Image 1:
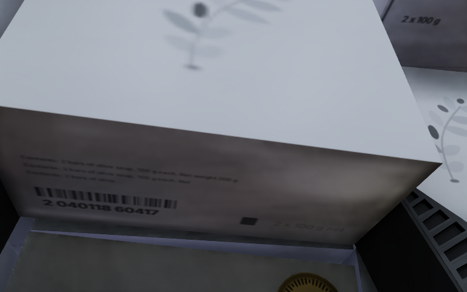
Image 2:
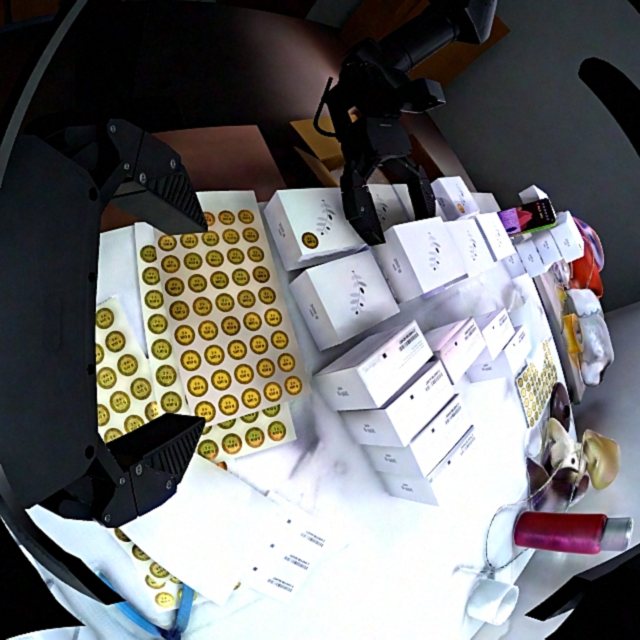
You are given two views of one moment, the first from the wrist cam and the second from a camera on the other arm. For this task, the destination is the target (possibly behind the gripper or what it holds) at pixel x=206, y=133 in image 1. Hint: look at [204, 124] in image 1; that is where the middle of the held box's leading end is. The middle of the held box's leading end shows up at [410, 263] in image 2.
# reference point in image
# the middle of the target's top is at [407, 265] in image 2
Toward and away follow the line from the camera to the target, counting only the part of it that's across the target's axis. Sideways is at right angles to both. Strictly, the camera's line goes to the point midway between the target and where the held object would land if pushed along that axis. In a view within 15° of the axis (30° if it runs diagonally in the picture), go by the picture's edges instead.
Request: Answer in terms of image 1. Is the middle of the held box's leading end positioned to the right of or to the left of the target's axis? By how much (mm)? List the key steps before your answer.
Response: Leading end at [204, 124], target at [206, 133]
Gap along the axis ≈ 4.6 mm
Pushed straight on, it lands at [203, 132]
Its miss has a component of 2.9 px to the left
Scale that way ≈ 2.6 px/mm
Offset = 2.9 / 2.6 = 1.1 mm
=> 1.1 mm left

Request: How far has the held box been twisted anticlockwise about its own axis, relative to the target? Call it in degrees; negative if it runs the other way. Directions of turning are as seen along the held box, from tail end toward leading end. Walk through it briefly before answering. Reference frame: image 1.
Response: Across its leading end, its midline runs from [61, 105] to [331, 141]
Matched to the target, that would run from [61, 105] to [331, 142]
So it's rolled about 0°
=> 0

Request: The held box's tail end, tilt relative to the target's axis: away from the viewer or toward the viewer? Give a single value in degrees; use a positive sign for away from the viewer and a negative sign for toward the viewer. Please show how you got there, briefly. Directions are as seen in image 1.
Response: Leading end at [204, 124]
30 mm back along its center line: [218, 62]
If it were straight, that would be at [212, 62]
The difference has a component of 1.2 px away from the viewer
At about 2.09 px/mm, that's 1.2 / 2.09 = 0.6 mm
Its tail end leans asin(0.6 / 30) = 1° that way, so its leading end points toward the viewer
=> 1

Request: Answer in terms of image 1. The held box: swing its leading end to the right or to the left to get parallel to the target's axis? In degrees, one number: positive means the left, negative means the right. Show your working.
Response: Leading end at [204, 124]
30 mm back along its center line: [218, 62]
If it were straight, that would be at [212, 62]
The difference has a component of 5.6 px to the right
At about 3.19 px/mm, that's 5.6 / 3.19 = 1.8 mm
Its tail end leans asin(1.8 / 30) = 3° that way, so its leading end points to the left
=> -3
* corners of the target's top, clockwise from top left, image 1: [95, 45], [319, 71], [355, 250], [28, 230]
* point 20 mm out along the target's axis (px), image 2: [417, 259]
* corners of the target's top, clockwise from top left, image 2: [368, 242], [414, 232], [440, 285], [397, 304]
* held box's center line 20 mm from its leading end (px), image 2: [419, 258]
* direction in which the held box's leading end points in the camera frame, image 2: [-0.44, 0.23, 0.87]
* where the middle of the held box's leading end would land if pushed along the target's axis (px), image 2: [407, 265]
